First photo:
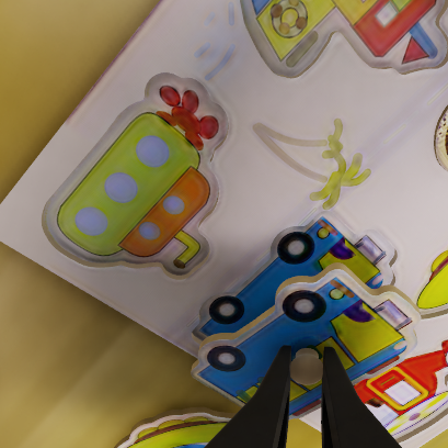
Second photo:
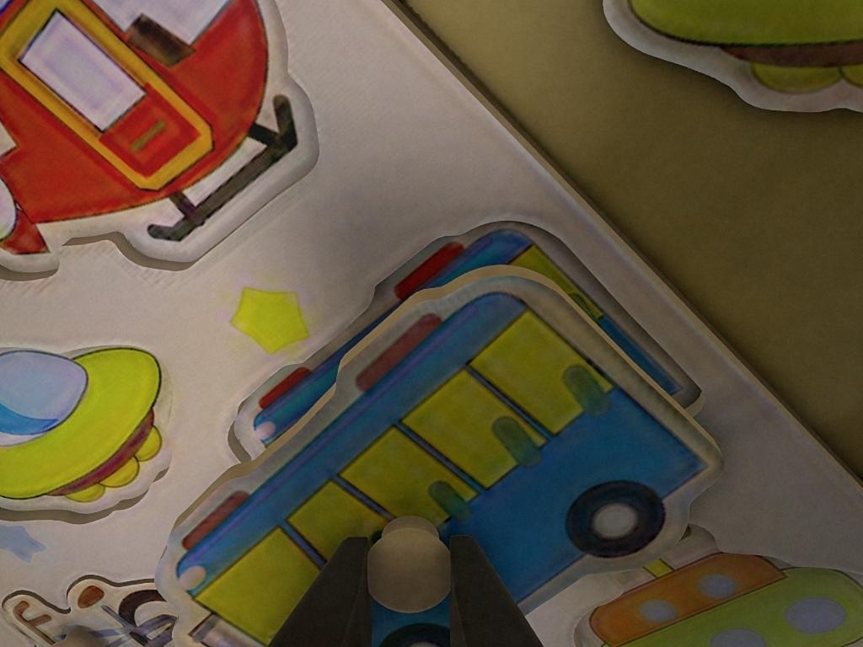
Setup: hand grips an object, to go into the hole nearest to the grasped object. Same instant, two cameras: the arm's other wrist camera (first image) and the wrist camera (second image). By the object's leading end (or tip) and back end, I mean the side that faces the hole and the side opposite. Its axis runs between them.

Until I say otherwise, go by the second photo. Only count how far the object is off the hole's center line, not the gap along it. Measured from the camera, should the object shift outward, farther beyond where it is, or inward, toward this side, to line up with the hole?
Outward
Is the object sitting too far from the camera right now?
No
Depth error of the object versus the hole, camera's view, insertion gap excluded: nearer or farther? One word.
nearer
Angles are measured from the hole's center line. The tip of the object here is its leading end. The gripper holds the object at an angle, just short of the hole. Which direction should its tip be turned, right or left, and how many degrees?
Right, 8 degrees
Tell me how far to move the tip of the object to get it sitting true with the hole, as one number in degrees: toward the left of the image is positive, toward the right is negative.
-8°
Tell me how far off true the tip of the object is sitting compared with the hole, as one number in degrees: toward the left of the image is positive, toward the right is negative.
8°
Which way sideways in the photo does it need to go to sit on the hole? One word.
left
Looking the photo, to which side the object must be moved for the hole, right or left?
Left
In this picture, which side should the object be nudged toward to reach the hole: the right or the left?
It should be nudged toward the left.
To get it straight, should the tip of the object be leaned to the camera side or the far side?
Lean it 9° to the camera side.
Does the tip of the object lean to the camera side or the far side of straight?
It leans to the far side, by 9°.
